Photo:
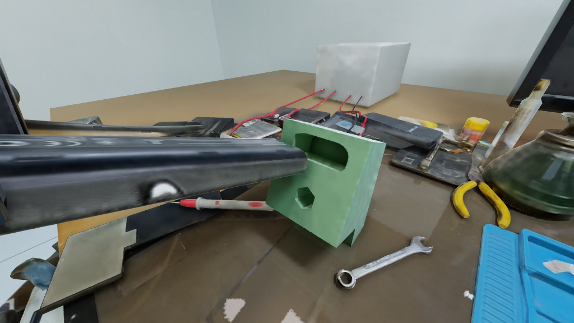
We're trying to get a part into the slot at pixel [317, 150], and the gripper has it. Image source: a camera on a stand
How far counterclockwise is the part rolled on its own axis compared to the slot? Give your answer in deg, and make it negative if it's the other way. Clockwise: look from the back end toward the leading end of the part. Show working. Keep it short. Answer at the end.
Across its leading end, its midline runs from (282, 164) to (287, 143)
Matched to the slot, that would run from (282, 164) to (287, 143)
So it's rolled about 0°
=> 0

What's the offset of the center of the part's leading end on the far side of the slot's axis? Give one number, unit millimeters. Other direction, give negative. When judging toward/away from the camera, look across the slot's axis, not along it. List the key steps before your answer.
Leading end at (285, 154), slot at (317, 150)
Gap along the axis ≈ 3.6 mm
Pushed straight in, it lands at (287, 154)
Its miss has a component of 30.1 px to the far side
Scale that way ≈ 1.09 px/mm
Offset = 30.1 / 1.09 = 27.6 mm
=> +27.6

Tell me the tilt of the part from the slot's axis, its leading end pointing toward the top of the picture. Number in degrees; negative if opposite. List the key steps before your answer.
Leading end at (285, 154)
50 mm back along its center line: (232, 158)
If it were straight, that would be at (235, 156)
The difference has a component of 1.8 px toward the bottom of the picture
At about 1.64 px/mm, that's 1.8 / 1.64 = 1.1 mm
Its back end leans asin(1.1 / 50) = 1° that way, so its leading end points toward the top of the picture
=> +1

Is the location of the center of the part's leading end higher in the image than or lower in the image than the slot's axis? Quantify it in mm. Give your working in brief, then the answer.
Leading end at (285, 154), slot at (317, 150)
Gap along the axis ≈ 3.6 mm
Pushed straight in, it lands at (287, 154)
Its miss has a component of 2.8 px toward the bottom of the picture
Scale that way ≈ 1.28 px/mm
Offset = 2.8 / 1.28 = 2.2 mm
=> 2.2 mm lower
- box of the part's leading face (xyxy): [264, 138, 308, 172]
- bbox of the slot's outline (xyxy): [291, 132, 348, 171]
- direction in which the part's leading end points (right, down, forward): [0.64, -0.08, 0.76]
